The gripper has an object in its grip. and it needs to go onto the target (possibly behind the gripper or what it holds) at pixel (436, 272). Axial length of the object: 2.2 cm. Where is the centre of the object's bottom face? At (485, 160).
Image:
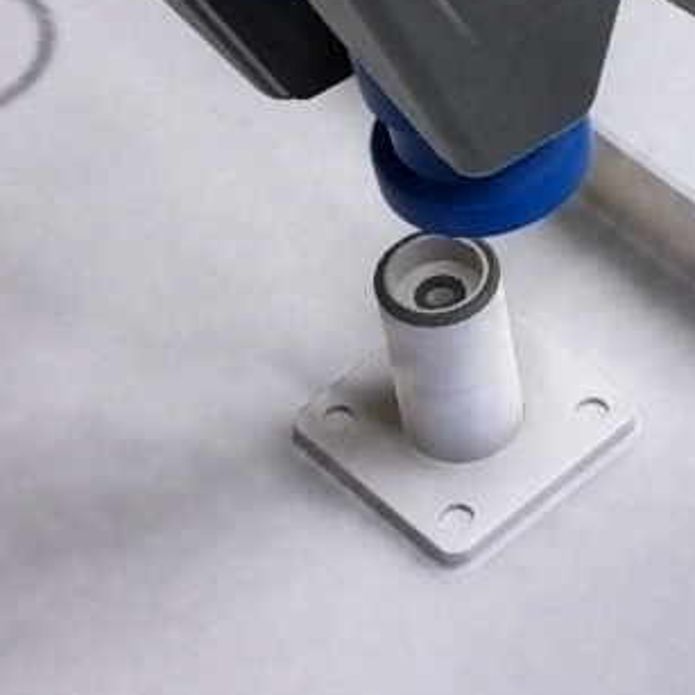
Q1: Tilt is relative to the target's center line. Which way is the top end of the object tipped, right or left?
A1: It's tipped left.
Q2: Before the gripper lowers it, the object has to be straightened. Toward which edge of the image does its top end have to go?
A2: Right
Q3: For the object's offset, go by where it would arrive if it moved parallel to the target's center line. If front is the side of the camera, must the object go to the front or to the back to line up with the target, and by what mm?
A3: To the back, 2 mm.
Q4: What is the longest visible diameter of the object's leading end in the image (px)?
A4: 221
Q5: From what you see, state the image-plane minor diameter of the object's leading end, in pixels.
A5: 159
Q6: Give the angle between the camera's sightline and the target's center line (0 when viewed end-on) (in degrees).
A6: 41
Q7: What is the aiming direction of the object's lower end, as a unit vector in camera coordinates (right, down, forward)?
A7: [0.19, 0.67, 0.72]
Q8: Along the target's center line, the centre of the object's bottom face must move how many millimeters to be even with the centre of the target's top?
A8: 12 mm
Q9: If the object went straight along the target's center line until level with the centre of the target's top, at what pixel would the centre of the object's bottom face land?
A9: (506, 281)
